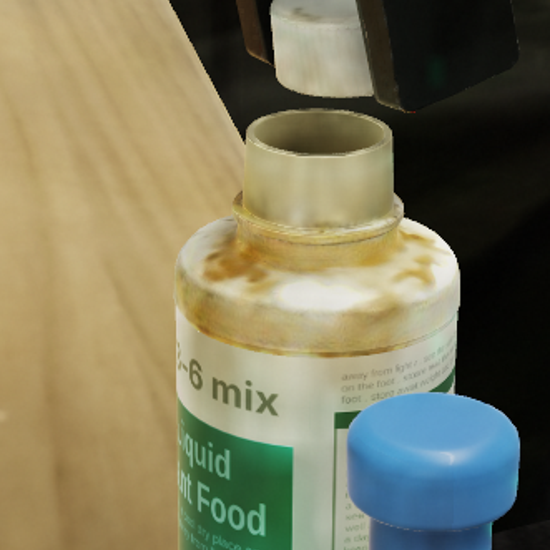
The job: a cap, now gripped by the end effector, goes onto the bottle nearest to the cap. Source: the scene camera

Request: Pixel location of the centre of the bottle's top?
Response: (319, 131)

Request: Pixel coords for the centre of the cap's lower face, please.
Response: (367, 66)

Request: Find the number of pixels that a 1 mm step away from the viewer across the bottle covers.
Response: 2.2

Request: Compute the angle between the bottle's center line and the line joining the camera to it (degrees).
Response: 71

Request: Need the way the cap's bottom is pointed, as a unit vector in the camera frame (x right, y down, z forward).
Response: [0.14, 0.92, 0.36]

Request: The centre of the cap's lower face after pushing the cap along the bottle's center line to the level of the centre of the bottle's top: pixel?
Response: (366, 114)

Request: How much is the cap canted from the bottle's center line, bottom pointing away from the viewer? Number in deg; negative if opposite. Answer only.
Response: 1

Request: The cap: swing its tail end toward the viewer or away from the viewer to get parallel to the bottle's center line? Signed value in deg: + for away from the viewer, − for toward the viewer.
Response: 1

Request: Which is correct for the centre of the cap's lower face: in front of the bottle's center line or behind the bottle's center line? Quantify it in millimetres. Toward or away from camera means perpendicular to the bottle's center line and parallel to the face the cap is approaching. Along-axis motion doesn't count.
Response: 8.1 mm behind

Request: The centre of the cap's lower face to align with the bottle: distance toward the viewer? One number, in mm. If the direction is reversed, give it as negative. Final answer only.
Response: 8.1

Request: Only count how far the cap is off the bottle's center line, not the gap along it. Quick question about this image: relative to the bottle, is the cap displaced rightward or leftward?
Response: It's displaced rightward.

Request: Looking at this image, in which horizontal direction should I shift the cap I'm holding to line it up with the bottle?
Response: To the left.
